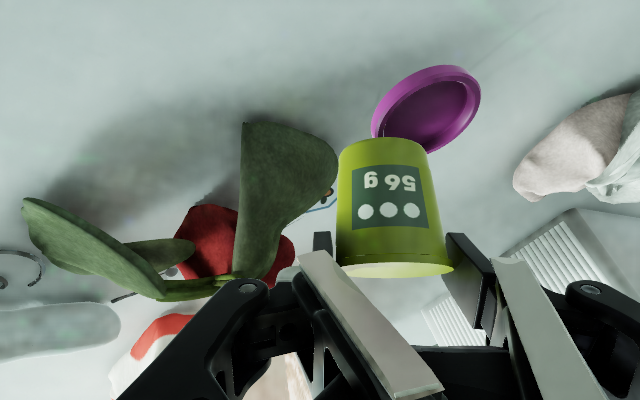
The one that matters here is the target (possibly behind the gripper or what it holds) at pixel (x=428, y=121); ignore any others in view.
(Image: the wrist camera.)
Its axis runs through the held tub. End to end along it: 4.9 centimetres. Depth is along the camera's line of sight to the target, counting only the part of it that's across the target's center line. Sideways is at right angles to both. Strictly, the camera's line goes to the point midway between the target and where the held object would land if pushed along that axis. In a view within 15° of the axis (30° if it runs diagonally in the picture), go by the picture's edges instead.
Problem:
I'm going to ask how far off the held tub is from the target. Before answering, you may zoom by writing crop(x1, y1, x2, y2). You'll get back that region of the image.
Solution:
crop(250, 0, 550, 300)
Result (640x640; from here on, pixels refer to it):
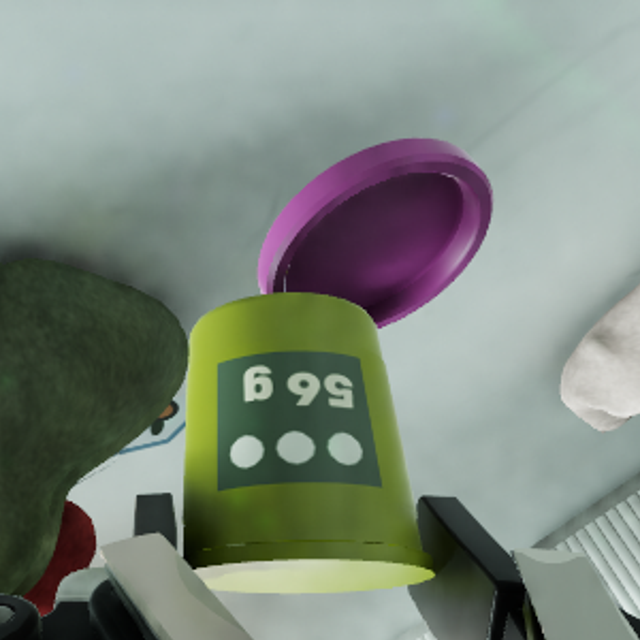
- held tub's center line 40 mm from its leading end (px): (289, 528)
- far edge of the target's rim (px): (404, 309)
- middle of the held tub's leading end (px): (281, 331)
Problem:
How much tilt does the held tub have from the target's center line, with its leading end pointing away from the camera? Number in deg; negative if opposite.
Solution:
-8
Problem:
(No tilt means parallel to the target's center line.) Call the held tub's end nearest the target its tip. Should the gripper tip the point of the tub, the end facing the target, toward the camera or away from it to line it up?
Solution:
Away from it
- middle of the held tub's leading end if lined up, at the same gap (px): (402, 291)
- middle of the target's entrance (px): (381, 258)
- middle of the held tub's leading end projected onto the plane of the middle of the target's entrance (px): (264, 297)
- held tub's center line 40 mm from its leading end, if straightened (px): (364, 497)
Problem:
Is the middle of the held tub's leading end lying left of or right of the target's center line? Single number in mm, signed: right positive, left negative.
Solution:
-24.4
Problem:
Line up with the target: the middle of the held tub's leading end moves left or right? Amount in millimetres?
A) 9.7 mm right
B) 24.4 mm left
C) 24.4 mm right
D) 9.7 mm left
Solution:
C
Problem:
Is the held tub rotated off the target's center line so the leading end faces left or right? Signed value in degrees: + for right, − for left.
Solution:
23
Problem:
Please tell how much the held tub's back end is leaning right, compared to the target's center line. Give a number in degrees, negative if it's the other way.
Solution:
-23
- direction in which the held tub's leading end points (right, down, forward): [0.01, -0.95, 0.30]
